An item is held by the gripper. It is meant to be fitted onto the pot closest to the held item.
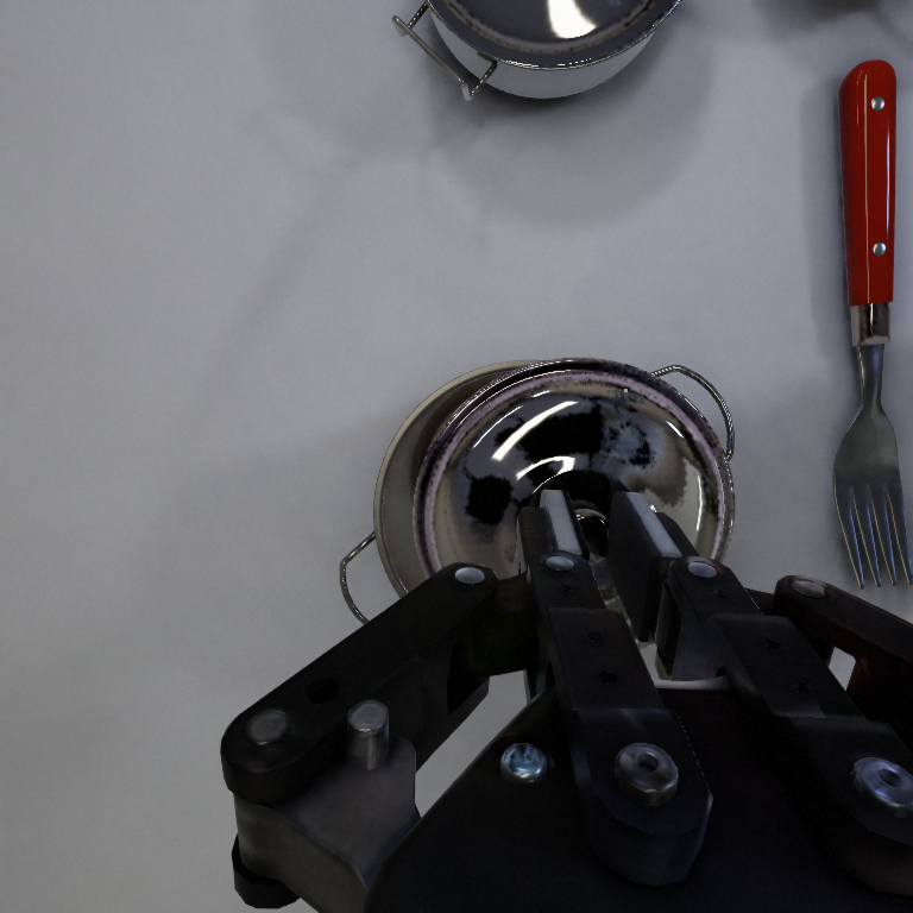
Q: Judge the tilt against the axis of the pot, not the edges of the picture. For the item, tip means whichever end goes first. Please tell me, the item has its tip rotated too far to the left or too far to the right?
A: Too far to the left.

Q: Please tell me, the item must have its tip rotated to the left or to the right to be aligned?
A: To the right.

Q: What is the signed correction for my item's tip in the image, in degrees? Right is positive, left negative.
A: 2°

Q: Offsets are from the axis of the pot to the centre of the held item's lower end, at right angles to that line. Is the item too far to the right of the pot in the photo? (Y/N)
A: Y

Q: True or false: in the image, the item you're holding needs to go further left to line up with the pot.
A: True

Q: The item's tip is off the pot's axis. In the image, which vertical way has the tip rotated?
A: Up

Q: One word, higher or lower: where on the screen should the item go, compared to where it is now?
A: lower

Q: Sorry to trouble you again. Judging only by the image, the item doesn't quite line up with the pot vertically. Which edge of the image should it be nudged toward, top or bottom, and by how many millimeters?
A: Bottom, 1.0 mm
